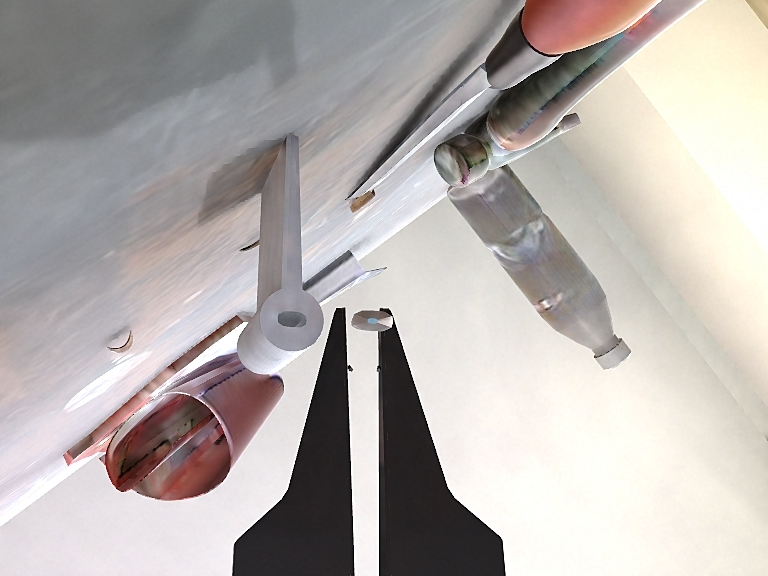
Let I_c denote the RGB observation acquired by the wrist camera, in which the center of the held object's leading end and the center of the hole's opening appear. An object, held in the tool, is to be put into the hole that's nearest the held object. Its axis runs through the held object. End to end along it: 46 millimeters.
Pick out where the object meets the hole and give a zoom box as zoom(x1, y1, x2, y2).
zoom(210, 190, 450, 430)
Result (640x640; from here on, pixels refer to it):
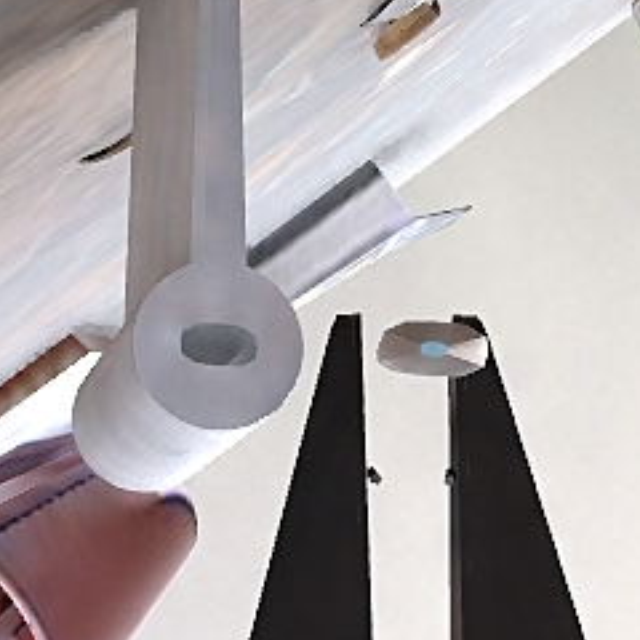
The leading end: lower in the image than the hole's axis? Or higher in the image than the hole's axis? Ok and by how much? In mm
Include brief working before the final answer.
Leading end at (413, 354), hole at (219, 344)
Gap along the axis ≈ 22.7 mm
Pushed straight in, it lands at (324, 414)
Its miss has a component of 63.9 px toward the bottom of the picture
Scale that way ≈ 13.74 px/mm
Offset = 63.9 / 13.74 = 4.7 mm
Answer: 4.7 mm lower
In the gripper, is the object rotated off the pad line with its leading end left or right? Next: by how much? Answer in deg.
1° right
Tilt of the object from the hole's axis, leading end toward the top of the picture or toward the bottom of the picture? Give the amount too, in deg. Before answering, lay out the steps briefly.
Leading end at (413, 354)
30 mm back along its center line: (423, 349)
If it were straight, that would be at (589, 235)
The difference has a component of 117.9 px toward the bottom of the picture
At about 20.46 px/mm, that's 117.9 / 20.46 = 5.8 mm
Its back end leans asin(5.8 / 30) = 11° that way, so its leading end points toward the top of the picture
Answer: 11° up
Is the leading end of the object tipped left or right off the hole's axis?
right
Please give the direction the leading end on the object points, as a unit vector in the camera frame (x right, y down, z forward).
[-0.04, 0.05, 1.00]
